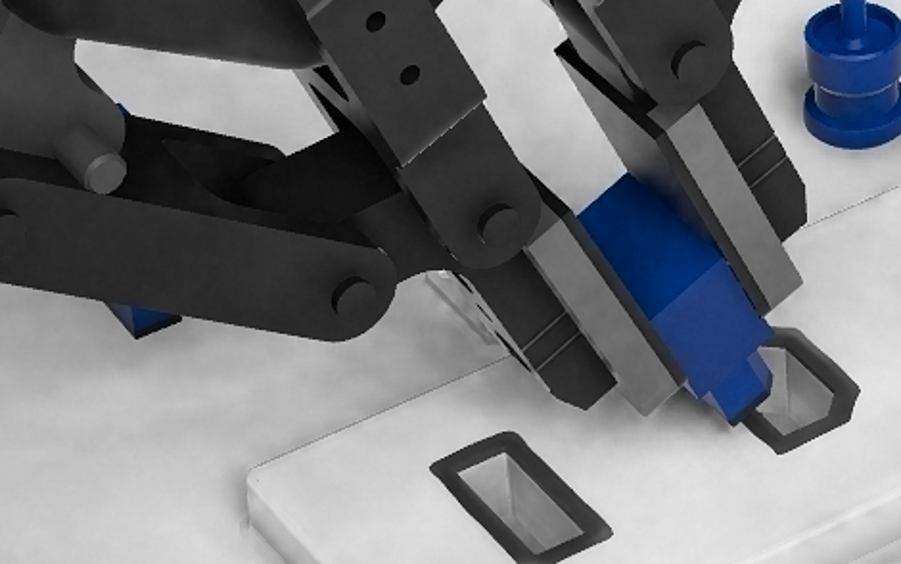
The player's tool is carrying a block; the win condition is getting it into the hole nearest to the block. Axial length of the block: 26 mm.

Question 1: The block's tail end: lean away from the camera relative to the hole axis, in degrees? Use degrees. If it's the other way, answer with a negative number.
-12

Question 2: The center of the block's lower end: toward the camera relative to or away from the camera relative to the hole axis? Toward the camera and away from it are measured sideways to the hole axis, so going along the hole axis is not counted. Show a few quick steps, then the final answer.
Lower end at (720, 371), hole at (776, 382)
Gap along the axis ≈ 5.2 mm
Pushed straight in, it lands at (722, 404)
Its miss has a component of 19.8 px toward the camera
Scale that way ≈ 5.21 px/mm
Offset = 19.8 / 5.21 = 3.8 mm
Answer: toward

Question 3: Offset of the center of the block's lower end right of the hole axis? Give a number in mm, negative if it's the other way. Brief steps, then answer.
Lower end at (720, 371), hole at (776, 382)
Gap along the axis ≈ 5.2 mm
Pushed straight in, it lands at (722, 404)
Its miss has a component of 54.9 px left
Scale that way ≈ 8.17 px/mm
Offset = 54.9 / 8.17 = 6.7 mm
Answer: -6.7

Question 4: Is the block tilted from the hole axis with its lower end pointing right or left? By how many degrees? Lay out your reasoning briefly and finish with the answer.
Lower end at (720, 371)
20 mm back along its center line: (658, 276)
If it were straight, that would be at (713, 241)
The difference has a component of 56.7 px left
At about 8.41 px/mm, that's 56.7 / 8.41 = 6.7 mm
Its tail end leans asin(6.7 / 20) = 20° that way, so its lower end points right
Answer: right, 20°

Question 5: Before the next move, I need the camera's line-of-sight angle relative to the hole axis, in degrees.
51°

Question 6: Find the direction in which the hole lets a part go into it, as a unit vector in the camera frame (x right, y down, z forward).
[0.05, 0.80, 0.60]

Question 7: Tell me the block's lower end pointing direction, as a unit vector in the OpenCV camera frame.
[0.38, 0.59, 0.71]

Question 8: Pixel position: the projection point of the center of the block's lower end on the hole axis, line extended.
(774, 349)
